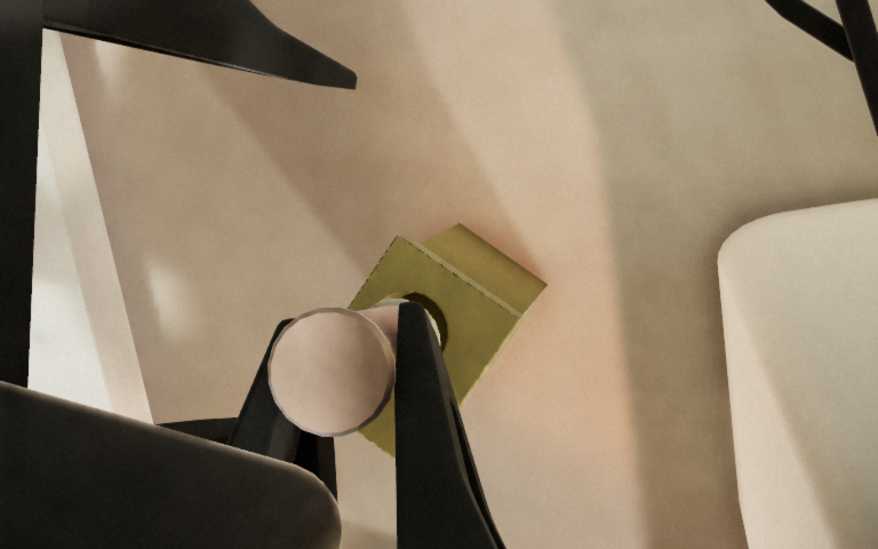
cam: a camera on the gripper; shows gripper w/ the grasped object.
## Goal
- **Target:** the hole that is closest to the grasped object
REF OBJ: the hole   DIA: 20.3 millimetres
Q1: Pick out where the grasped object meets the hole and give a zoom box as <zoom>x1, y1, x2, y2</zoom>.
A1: <zoom>310, 250, 540, 480</zoom>
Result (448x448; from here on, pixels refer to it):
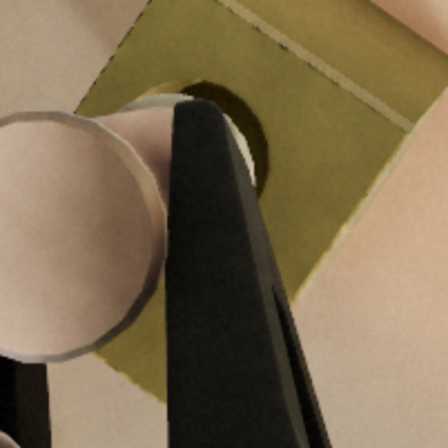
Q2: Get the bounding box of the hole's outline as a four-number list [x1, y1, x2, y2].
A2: [110, 79, 268, 239]
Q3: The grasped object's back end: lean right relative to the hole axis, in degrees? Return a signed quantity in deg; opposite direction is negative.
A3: 0
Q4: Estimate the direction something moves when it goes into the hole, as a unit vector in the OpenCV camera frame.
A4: [0.12, 0.02, 0.99]
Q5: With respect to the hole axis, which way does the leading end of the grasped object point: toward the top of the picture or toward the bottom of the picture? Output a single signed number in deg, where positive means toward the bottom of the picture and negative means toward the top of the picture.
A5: -1
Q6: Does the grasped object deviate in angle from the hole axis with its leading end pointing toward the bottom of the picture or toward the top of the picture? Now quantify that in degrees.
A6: 1° up
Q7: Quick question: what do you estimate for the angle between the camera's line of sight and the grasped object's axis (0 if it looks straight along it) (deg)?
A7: 11
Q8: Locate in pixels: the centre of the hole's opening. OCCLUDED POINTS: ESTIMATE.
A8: [189, 159]
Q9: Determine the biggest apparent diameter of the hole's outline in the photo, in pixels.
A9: 162
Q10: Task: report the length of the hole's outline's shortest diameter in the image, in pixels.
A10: 157
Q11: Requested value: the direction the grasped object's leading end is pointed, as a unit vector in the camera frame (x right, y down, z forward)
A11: [0.13, 0.01, 0.99]
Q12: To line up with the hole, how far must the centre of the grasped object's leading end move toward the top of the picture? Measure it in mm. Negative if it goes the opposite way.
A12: 0
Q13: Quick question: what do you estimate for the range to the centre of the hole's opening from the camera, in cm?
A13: 19.3 cm
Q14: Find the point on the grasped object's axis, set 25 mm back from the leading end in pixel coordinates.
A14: [120, 201]
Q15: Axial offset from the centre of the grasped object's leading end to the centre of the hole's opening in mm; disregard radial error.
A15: Hard to tell from nearly end-on: roughly 27 to 48 mm. A side view would settle it.
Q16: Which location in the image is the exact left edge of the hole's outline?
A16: [109, 158]
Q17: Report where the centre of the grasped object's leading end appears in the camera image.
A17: [170, 179]
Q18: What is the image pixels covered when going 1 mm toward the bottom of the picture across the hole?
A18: 7.9
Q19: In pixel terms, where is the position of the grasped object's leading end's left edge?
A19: [86, 178]
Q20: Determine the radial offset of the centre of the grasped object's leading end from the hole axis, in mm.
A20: 3
